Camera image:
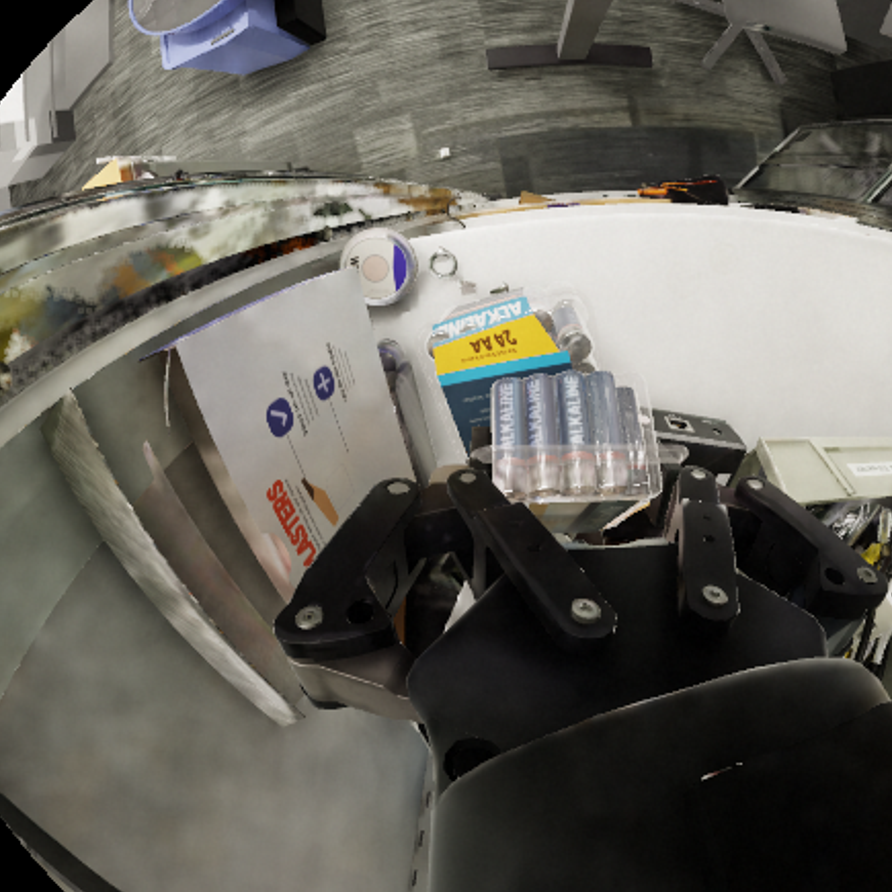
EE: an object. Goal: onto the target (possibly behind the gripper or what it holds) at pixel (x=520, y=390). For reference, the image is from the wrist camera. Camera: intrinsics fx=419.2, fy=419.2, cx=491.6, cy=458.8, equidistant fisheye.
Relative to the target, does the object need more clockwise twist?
No.

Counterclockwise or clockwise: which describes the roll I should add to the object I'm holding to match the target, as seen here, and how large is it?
Counterclockwise, 16°.

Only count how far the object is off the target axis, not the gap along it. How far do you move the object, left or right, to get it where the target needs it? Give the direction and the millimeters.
16.4 mm left

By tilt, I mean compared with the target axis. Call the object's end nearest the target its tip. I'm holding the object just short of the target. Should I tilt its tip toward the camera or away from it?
Away from the camera.

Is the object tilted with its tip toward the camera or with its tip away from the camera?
It's tilted 36° with its tip toward the camera.
